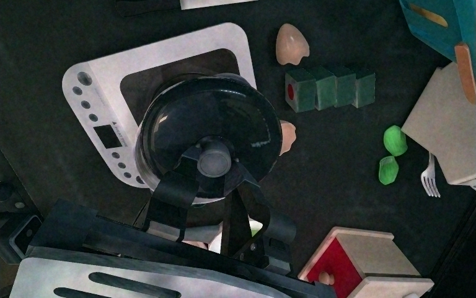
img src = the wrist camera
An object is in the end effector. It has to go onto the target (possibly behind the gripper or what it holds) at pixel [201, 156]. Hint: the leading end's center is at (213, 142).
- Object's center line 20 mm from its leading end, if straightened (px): (216, 156)
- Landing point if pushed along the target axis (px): (211, 136)

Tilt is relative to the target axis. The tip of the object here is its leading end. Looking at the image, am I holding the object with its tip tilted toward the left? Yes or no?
No

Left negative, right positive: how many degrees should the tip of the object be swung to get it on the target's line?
-6.8°

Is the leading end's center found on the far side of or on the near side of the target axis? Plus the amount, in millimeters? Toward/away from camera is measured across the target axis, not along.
17.9 mm to the near side
